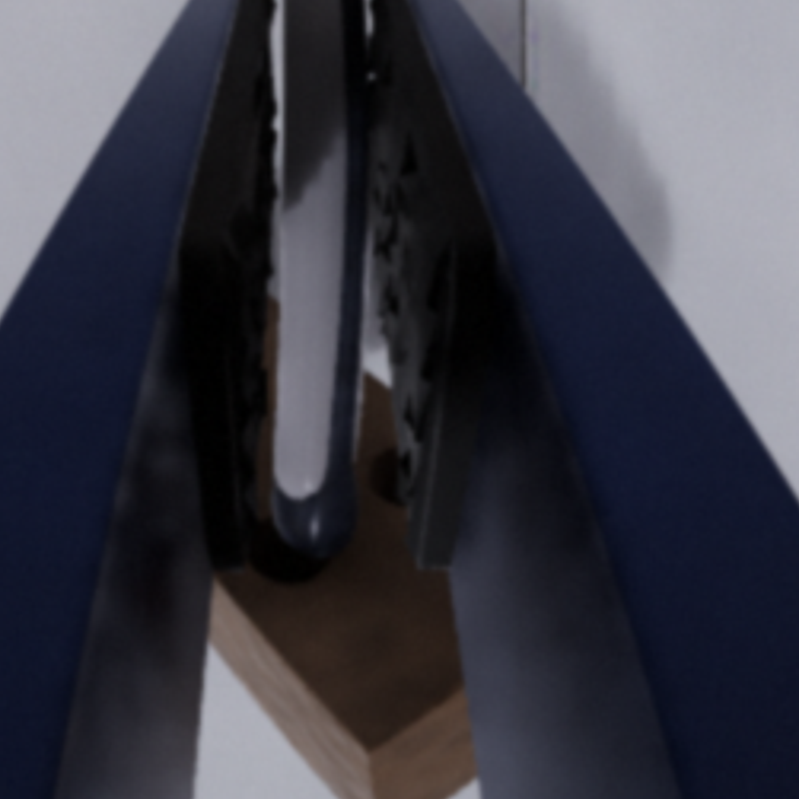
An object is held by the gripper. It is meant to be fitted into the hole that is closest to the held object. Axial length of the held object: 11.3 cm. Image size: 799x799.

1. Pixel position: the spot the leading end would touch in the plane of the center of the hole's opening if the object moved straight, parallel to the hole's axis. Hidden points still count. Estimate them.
[316, 548]
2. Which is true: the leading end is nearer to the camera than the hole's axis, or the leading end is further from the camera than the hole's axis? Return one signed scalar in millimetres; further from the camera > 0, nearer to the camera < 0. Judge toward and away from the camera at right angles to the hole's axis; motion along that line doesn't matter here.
-0.9
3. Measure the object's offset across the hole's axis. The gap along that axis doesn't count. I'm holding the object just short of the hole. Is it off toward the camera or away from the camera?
It's off toward the camera.
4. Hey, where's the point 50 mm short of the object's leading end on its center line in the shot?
[318, 134]
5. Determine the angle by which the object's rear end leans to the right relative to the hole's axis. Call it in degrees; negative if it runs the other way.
8
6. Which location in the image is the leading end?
[315, 539]
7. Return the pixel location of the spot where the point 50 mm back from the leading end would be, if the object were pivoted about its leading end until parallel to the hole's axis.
[258, 176]
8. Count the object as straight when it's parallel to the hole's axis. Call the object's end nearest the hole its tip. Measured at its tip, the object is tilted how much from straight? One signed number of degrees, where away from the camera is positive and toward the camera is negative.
-12°
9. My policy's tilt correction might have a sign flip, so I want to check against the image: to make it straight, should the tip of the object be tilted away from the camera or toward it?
The tip should be tilted away from the camera.
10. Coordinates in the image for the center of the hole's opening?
[287, 547]
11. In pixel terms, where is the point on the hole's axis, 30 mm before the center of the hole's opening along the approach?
[251, 366]
